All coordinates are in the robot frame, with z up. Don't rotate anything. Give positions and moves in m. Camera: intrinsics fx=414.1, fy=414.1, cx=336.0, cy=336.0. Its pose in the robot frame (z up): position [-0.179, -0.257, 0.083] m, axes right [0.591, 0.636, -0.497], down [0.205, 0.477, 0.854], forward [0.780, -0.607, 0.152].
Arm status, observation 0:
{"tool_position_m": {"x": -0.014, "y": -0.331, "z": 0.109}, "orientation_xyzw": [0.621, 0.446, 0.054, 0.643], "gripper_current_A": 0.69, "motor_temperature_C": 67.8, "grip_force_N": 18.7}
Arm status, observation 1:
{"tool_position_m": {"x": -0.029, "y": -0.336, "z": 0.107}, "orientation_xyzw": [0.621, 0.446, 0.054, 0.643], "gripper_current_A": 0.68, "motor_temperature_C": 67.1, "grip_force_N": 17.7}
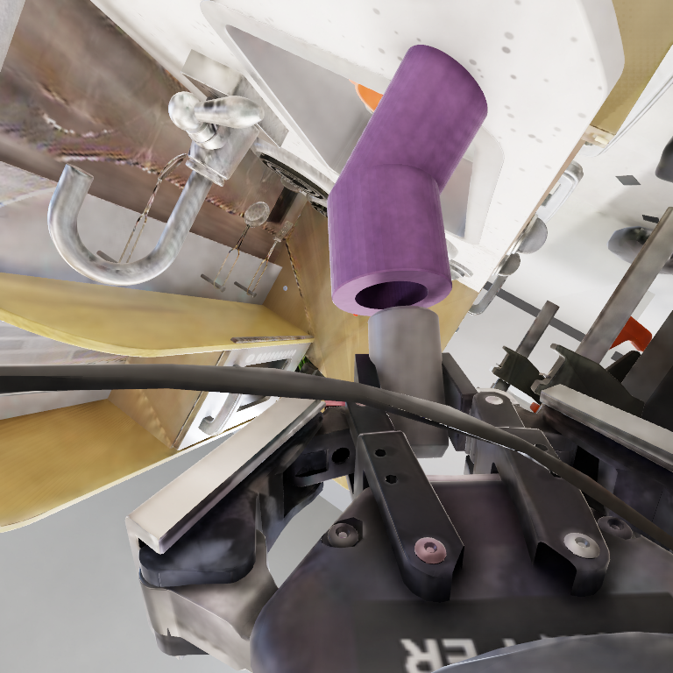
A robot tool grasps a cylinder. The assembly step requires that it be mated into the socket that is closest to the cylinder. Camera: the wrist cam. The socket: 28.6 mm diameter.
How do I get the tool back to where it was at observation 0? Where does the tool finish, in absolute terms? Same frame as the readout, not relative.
{"x": -0.014, "y": -0.331, "z": 0.109}
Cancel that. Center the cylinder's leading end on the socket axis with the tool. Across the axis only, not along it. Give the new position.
{"x": -0.035, "y": -0.337, "z": 0.108}
